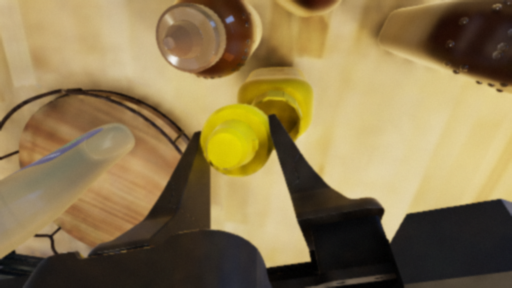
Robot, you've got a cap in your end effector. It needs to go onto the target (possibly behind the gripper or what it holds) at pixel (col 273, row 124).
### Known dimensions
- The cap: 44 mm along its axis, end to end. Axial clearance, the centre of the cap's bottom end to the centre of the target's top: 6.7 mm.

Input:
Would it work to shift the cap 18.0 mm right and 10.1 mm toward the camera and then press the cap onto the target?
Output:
No. Tilt the cap's back end 5° right and 15° away from the camera, pivoting on its leading end. Then make that move, and guide it straight on.
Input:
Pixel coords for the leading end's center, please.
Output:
x=241, y=137
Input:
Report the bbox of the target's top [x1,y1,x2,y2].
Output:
[245, 96, 302, 150]
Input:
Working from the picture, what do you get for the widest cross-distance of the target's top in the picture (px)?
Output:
57 px
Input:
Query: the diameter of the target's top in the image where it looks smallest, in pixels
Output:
53 px
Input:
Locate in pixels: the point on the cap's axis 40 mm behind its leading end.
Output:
x=226, y=149
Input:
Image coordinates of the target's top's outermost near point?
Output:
x=280, y=97
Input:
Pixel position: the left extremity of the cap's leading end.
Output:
x=208, y=130
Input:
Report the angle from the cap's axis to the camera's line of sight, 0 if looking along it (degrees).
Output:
13°
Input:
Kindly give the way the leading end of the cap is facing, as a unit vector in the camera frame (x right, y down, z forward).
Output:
[0.12, -0.16, 0.98]
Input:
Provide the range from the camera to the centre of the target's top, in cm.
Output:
16.8 cm
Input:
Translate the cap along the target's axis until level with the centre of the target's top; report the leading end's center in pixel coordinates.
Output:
x=242, y=133
